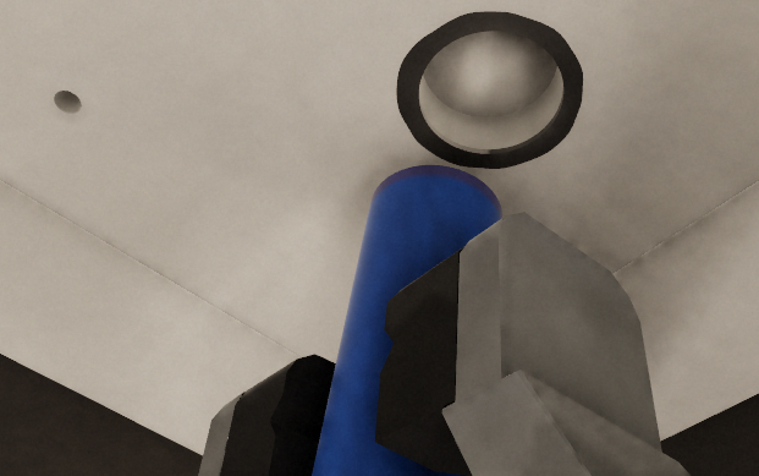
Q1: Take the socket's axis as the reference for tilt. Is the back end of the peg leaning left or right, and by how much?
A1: Left, 4°

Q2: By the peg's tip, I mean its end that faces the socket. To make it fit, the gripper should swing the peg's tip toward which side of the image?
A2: Left

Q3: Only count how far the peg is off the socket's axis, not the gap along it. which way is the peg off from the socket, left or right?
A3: left

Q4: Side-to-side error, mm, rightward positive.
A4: -6.5 mm

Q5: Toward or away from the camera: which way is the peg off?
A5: Away from the camera

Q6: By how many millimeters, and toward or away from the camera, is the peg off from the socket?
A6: 11.1 mm away from the camera.

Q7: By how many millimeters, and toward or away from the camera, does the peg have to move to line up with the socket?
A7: 11.1 mm toward the camera.

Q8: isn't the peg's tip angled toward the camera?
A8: yes
